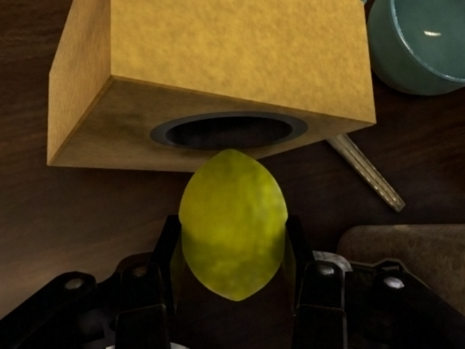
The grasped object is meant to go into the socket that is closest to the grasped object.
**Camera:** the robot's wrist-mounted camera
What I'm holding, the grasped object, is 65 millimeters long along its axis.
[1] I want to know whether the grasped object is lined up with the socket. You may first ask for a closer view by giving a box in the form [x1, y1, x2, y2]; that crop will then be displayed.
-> [110, 60, 390, 340]
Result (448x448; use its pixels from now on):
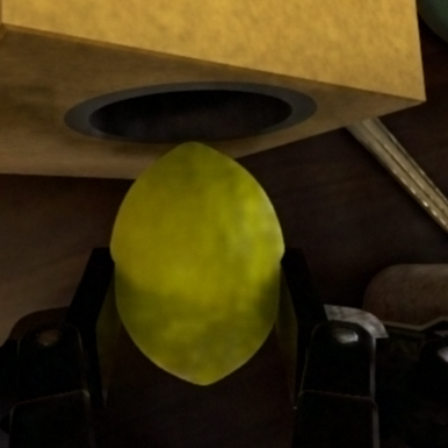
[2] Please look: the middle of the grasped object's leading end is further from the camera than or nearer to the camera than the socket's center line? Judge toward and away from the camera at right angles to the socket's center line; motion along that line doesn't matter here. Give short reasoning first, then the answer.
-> Leading end at [191, 141], socket at [190, 119]
Gap along the axis ≈ 2.3 mm
Pushed straight in, it lands at [190, 133]
Its miss has a component of 13.9 px further from the camera
Scale that way ≈ 0.93 px/mm
Offset = 13.9 / 0.93 = 14.9 mm
Answer: Further
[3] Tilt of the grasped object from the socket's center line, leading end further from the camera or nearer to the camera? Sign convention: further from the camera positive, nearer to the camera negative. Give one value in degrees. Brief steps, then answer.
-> If it were straight, the grasped object would be seen about 78° from end-on
It's seen about 86° from end-on
Its back end leans 86 - 78 = 8° further from the camera, so its leading end points nearer to the camera
Answer: -8
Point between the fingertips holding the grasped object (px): [197, 277]
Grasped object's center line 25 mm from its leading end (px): [195, 235]
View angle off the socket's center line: 76°
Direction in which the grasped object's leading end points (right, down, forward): [-0.05, -1.00, 0.00]
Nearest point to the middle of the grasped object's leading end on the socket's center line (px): [190, 128]
